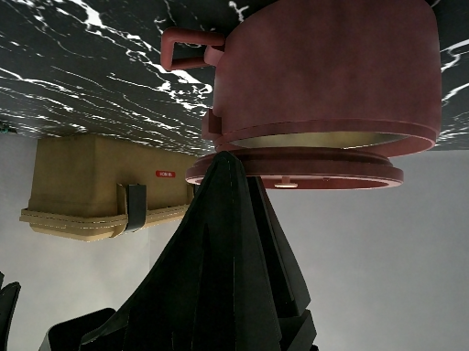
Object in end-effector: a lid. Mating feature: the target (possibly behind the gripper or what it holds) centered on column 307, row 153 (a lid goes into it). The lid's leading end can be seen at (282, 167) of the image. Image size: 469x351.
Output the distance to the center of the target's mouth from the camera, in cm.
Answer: 17.2 cm

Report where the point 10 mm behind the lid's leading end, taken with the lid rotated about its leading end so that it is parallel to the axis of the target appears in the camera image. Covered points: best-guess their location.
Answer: (282, 180)

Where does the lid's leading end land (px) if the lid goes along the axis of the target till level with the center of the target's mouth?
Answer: (282, 153)

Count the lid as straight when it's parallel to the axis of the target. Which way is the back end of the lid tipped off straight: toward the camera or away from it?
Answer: The back end is tipped toward the camera.

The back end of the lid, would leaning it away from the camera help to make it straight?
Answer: Yes

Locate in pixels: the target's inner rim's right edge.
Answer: (417, 152)

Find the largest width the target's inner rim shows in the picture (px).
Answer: 215 px

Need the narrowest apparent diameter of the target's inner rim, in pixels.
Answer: 30 px

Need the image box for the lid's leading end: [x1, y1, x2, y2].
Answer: [194, 146, 389, 176]

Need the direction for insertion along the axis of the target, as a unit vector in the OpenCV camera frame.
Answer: [0.03, -1.00, 0.03]

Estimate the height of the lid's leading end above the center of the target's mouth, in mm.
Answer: 11 mm

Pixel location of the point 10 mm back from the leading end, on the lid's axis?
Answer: (282, 180)

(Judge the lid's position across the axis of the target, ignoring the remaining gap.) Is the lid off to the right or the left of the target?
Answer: It's off to the left.

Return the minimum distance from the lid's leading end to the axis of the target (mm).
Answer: 19 mm
